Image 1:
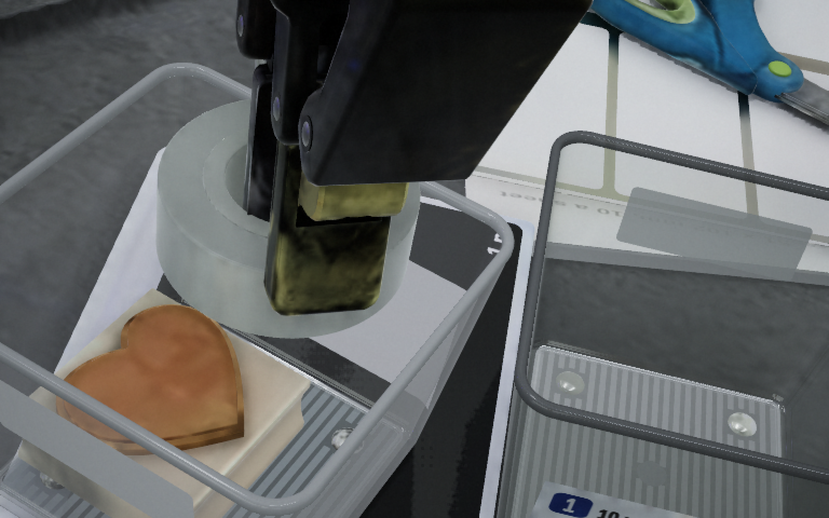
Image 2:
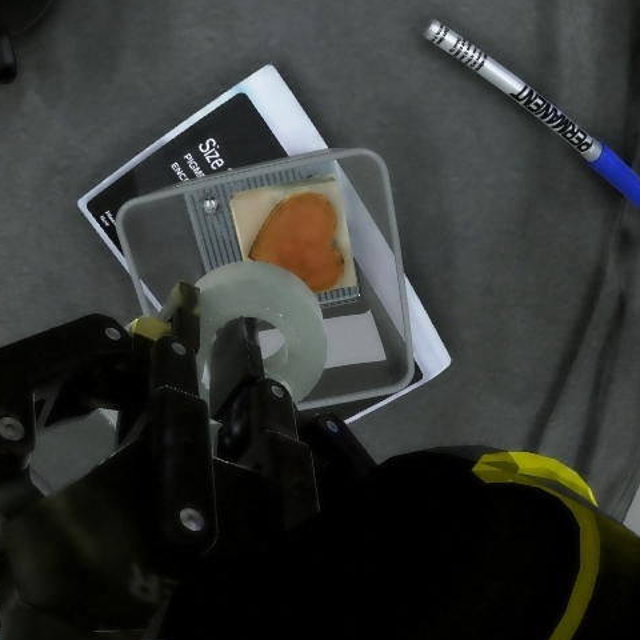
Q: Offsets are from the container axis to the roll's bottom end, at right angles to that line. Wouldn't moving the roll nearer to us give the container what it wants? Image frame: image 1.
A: Yes
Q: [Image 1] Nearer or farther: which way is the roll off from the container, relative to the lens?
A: Farther
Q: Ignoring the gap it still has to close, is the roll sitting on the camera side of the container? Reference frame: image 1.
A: No
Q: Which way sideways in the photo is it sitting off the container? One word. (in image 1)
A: right
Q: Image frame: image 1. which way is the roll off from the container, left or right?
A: right
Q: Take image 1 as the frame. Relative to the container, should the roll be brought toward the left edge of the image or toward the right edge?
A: It should be brought toward the left edge.
